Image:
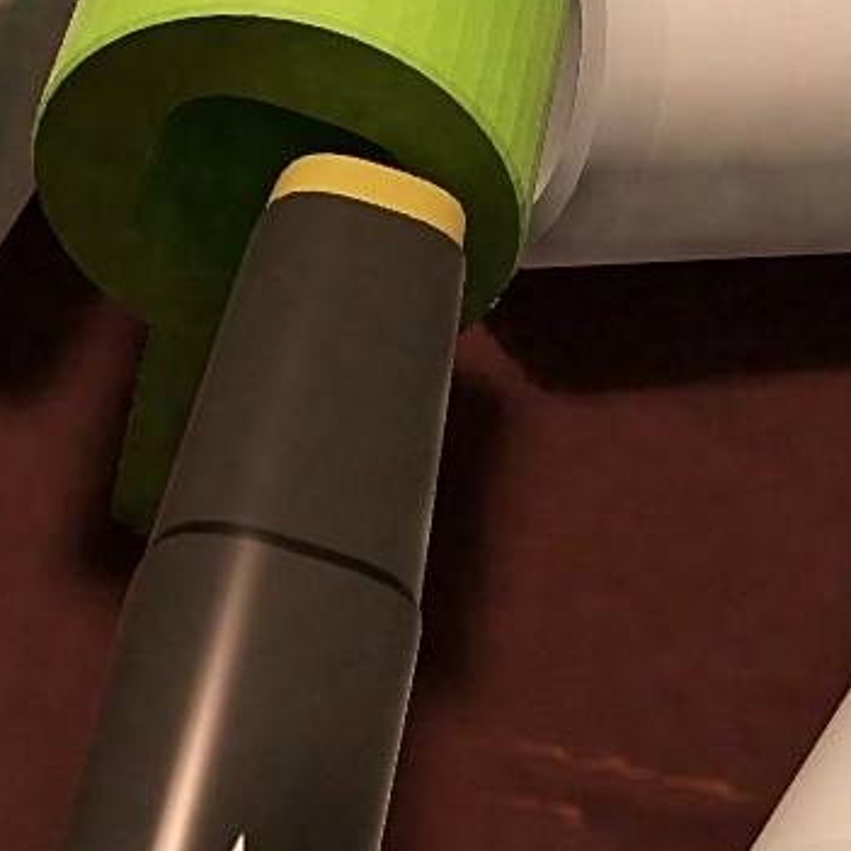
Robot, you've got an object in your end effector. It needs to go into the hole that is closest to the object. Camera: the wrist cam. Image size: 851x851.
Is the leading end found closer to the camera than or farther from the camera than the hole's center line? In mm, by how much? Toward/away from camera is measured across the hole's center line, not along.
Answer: 3.2 mm closer

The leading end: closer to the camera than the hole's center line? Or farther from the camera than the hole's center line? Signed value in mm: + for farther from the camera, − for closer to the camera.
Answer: -3.2

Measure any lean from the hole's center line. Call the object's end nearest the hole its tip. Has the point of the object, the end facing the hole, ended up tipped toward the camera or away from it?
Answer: Toward the camera

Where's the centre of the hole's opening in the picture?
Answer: [273, 208]

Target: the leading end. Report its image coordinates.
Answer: [364, 217]

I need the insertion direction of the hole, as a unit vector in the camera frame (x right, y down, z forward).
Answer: [0.22, -0.80, 0.56]

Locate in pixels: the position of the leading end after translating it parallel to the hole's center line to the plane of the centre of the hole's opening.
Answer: [370, 193]

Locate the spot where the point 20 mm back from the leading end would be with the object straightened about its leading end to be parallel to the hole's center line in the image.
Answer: [295, 496]
